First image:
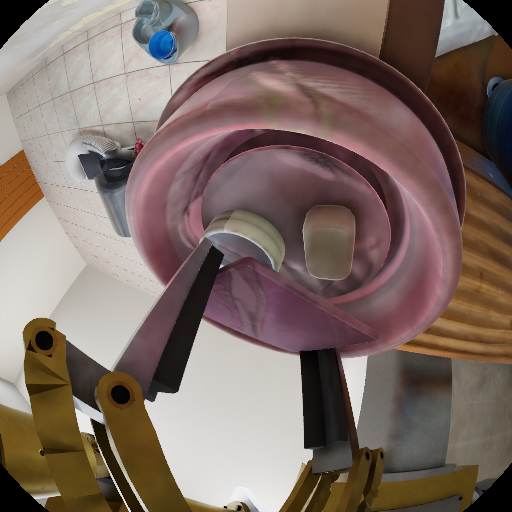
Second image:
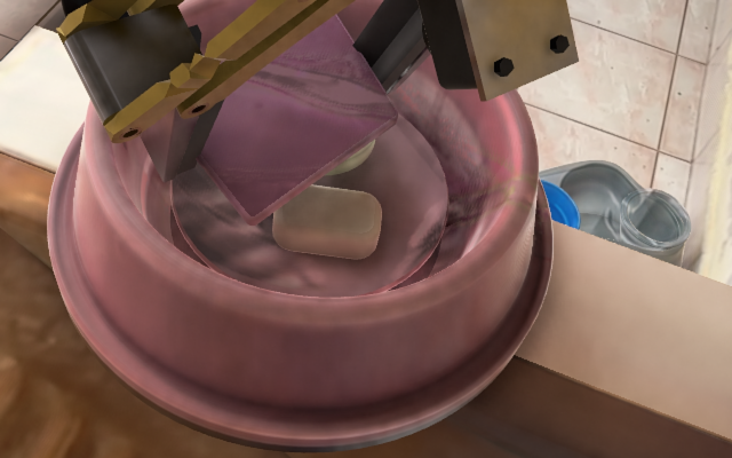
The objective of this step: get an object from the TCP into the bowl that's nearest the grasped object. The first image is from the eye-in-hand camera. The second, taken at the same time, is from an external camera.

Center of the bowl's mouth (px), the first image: (270, 294)
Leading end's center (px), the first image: (268, 311)
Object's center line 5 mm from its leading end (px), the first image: (265, 319)
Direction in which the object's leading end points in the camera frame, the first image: [0.31, -0.72, 0.62]
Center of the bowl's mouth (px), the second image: (318, 120)
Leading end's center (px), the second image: (284, 106)
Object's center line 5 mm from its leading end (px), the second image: (285, 96)
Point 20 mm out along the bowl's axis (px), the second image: (323, 81)
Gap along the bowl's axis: 2 mm
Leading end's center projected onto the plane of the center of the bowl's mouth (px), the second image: (284, 109)
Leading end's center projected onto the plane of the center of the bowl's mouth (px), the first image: (269, 308)

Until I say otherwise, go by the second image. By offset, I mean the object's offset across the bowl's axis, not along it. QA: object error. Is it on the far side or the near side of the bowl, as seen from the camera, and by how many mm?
Far side, 3 mm

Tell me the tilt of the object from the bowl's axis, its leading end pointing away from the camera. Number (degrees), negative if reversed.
0

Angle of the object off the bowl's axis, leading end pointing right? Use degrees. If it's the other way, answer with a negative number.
0

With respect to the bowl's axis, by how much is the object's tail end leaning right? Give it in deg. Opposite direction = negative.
0
